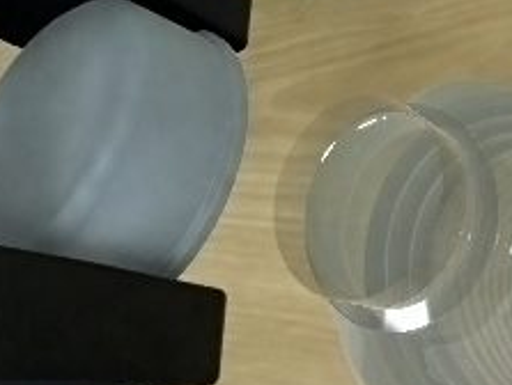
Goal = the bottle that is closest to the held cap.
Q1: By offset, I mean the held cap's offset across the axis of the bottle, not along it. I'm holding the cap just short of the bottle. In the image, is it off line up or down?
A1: down
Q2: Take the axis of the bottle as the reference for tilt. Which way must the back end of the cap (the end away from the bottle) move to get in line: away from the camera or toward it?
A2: Toward it
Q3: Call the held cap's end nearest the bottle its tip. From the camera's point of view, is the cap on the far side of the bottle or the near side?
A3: The far side
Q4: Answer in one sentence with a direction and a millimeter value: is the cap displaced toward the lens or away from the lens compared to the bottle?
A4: It is displaced 9.8 mm away from the lens.
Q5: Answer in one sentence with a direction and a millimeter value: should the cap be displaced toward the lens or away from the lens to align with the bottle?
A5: It should be displaced 9.8 mm toward the lens.
